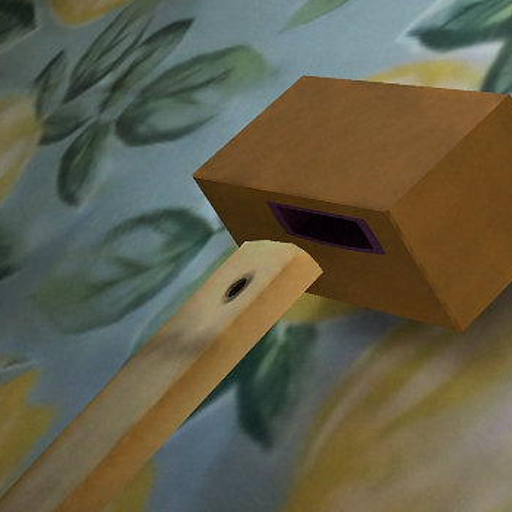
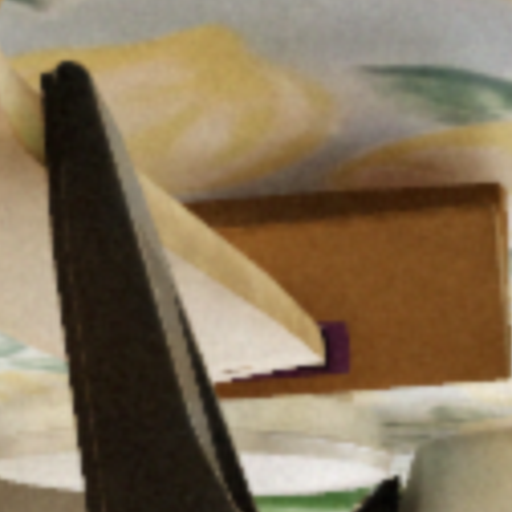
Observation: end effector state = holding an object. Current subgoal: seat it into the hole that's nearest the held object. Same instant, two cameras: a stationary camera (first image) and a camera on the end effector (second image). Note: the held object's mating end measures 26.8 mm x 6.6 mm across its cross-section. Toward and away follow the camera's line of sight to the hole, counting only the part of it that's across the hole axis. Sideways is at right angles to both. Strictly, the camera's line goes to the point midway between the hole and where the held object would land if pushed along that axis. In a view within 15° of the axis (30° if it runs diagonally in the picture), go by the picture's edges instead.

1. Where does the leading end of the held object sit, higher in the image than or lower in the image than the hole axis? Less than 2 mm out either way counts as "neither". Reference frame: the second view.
neither
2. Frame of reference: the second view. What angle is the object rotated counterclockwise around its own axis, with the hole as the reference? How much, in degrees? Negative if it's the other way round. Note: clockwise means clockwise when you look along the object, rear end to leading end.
8
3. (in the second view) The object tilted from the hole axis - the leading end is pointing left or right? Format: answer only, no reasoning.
left
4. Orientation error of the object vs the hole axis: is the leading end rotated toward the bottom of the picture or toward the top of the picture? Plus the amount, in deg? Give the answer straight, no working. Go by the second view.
down, 5 deg
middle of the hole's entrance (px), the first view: (324, 228)
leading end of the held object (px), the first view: (289, 250)
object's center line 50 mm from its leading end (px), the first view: (106, 444)
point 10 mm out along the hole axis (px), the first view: (288, 262)
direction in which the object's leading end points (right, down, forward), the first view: [0.65, -0.68, 0.34]
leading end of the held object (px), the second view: (248, 358)
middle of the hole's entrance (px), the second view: (248, 352)
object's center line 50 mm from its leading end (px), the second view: (187, 329)
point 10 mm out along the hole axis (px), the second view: (236, 353)
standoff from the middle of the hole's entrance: 7.9 mm
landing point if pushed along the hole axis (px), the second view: (258, 357)
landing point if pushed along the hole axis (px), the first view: (317, 224)
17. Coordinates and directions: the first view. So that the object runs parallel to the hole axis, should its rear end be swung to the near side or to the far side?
near side
